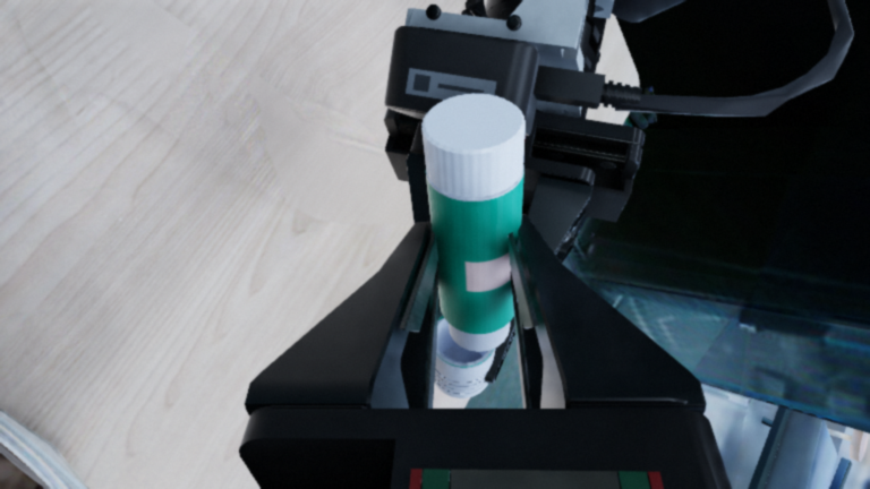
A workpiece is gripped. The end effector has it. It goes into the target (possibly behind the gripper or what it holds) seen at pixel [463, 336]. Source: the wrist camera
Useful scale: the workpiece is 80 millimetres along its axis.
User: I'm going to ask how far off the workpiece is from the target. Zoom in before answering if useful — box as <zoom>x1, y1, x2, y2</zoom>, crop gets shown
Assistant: <zoom>300, 110, 670, 480</zoom>
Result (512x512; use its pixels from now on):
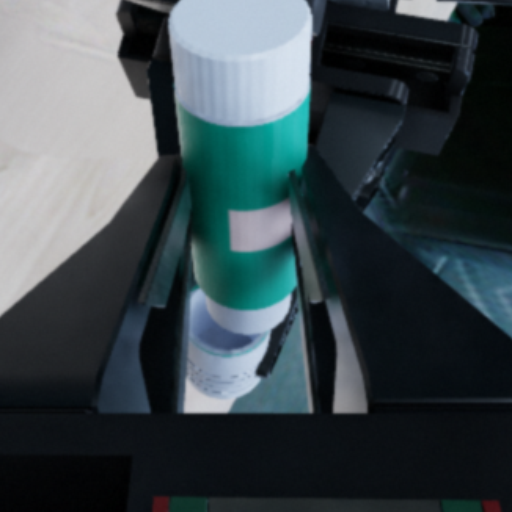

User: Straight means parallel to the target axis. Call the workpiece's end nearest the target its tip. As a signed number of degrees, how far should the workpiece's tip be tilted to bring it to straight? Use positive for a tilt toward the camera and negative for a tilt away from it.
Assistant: -6°

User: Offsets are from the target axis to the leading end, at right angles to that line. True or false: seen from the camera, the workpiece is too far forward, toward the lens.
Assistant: True

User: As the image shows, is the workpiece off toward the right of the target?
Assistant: Yes
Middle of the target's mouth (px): (226, 314)
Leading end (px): (248, 298)
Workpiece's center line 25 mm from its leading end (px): (246, 230)
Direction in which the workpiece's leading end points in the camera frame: [0.07, 0.69, 0.72]
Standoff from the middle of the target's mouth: 25.7 mm
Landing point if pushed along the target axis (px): (242, 347)
